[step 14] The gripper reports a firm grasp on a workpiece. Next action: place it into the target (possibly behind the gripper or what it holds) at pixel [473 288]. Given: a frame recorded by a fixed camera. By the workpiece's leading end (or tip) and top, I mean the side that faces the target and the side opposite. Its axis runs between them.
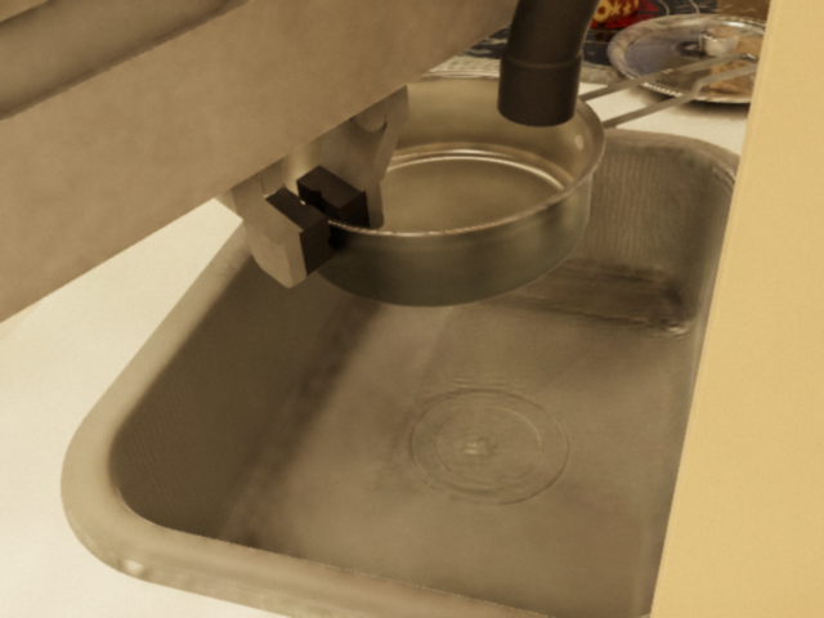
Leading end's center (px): [442, 225]
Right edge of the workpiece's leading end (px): [581, 217]
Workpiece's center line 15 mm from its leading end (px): [438, 183]
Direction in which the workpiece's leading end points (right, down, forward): [0.10, 0.78, 0.61]
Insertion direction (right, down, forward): [0.04, 0.79, 0.61]
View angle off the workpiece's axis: 57 degrees
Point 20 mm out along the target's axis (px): [474, 235]
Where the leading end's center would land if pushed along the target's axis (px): [443, 283]

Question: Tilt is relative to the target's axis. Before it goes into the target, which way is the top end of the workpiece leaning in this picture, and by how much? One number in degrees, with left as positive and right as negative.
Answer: 3°

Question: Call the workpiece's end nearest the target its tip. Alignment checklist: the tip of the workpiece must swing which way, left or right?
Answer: left

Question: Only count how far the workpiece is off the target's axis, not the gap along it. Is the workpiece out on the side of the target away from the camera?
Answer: Yes

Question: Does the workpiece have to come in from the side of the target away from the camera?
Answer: Yes
